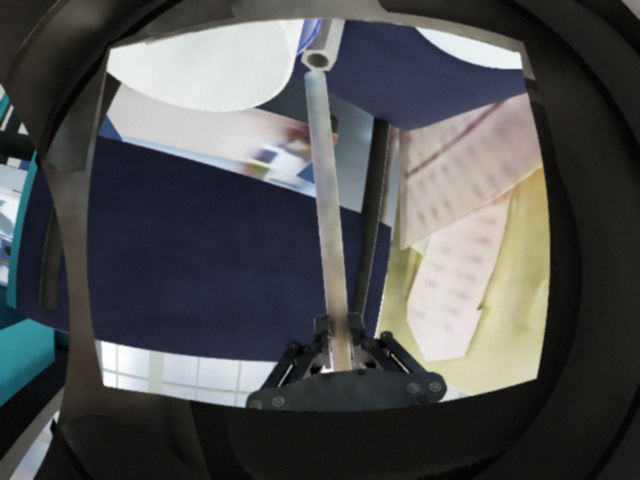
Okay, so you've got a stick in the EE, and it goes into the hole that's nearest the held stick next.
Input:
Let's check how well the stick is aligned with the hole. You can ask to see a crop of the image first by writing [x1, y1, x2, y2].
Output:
[260, 40, 360, 140]
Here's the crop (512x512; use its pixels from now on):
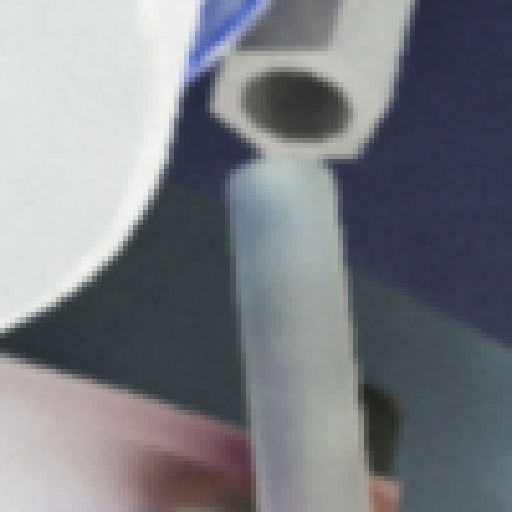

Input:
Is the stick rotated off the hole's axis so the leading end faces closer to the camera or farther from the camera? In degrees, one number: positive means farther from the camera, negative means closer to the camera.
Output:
-11

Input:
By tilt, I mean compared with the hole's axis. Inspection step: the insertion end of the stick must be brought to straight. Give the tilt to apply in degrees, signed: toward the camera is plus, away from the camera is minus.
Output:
-11°

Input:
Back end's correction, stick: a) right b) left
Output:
b

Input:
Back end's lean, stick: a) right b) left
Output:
a

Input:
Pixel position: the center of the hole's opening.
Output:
(296, 106)

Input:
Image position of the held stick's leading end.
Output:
(280, 178)

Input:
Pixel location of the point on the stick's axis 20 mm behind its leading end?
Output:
(295, 319)

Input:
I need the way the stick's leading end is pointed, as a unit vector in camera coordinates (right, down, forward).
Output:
[-0.09, -0.99, -0.11]

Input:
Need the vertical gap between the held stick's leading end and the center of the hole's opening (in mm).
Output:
12.7

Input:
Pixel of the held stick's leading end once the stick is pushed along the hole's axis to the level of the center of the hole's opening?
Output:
(298, 109)

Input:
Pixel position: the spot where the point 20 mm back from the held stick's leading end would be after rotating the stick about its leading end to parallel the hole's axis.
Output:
(248, 300)

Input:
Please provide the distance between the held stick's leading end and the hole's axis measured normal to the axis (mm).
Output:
0.6
